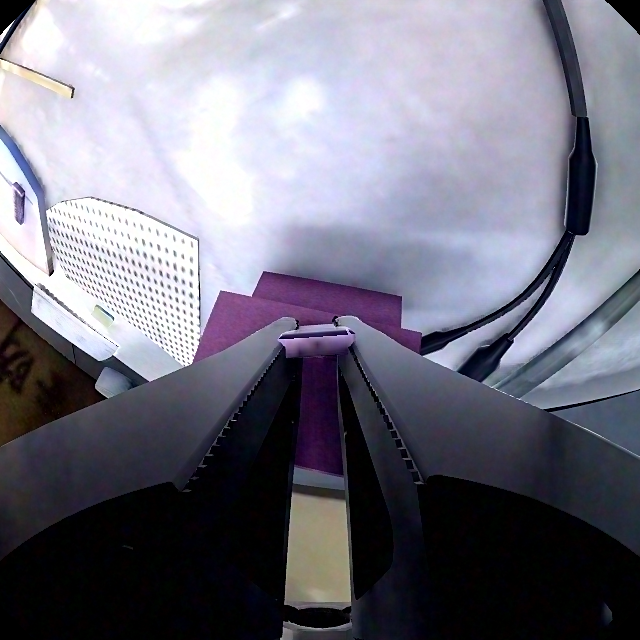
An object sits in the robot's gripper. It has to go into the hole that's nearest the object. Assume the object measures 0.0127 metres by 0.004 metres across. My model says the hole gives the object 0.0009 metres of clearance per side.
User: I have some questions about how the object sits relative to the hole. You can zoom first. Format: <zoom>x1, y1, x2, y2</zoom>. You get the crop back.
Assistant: <zoom>200, 140, 440, 380</zoom>
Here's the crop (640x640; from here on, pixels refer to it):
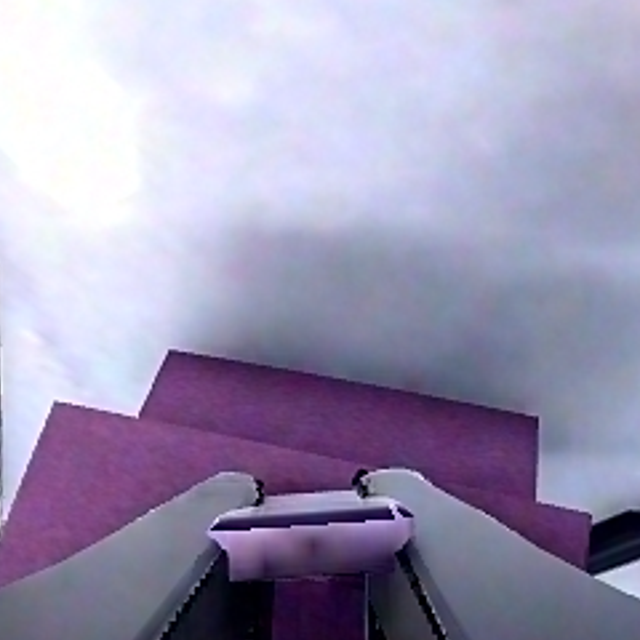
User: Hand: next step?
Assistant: Swing the object's back end 25° further from the camera, pivoting on its leading end. Twist it 17° clockwise, as seen from its back end. Move the object 3.7 mm nearer to the camera. Then slide it straight in.
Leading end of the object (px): [319, 511]
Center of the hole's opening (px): [319, 555]
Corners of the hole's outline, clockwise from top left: [262, 517], [389, 544], [378, 594], [249, 565]
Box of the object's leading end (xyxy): [260, 488, 378, 533]
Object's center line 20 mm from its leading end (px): [316, 523]
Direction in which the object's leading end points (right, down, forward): [0.01, -0.01, 1.00]
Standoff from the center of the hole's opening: 3.8 mm
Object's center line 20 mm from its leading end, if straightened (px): [321, 420]
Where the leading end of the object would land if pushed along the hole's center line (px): [319, 523]
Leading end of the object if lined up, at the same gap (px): [319, 543]
